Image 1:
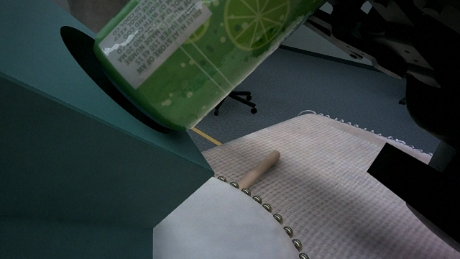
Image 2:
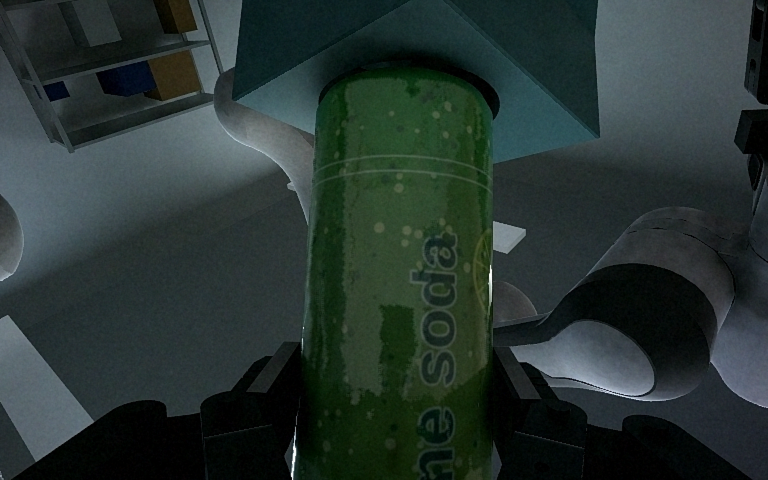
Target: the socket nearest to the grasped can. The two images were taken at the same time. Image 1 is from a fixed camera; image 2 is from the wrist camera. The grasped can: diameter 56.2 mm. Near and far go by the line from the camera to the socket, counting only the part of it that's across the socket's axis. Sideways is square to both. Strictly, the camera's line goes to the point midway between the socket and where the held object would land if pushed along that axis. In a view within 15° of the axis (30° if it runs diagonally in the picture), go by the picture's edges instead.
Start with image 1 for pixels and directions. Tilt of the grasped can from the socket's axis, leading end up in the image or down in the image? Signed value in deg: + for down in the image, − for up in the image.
+1.2

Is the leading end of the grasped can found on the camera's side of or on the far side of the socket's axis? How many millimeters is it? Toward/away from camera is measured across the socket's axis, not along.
far side, 1 mm

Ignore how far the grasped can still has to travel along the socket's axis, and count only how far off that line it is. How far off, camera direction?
1 mm too far from the camera.
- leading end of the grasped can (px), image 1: (138, 91)
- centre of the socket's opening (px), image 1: (123, 81)
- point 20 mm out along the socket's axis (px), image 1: (156, 50)
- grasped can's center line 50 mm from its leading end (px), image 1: (220, 12)
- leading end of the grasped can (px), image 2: (404, 103)
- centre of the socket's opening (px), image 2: (408, 111)
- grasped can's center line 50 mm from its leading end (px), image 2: (399, 255)
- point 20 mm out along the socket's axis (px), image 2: (406, 166)
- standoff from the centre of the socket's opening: 1 mm
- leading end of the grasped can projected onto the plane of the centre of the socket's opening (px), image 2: (404, 100)
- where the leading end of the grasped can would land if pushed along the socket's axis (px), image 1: (137, 93)

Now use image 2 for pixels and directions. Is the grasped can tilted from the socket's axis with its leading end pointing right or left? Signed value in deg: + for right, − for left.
+0.2
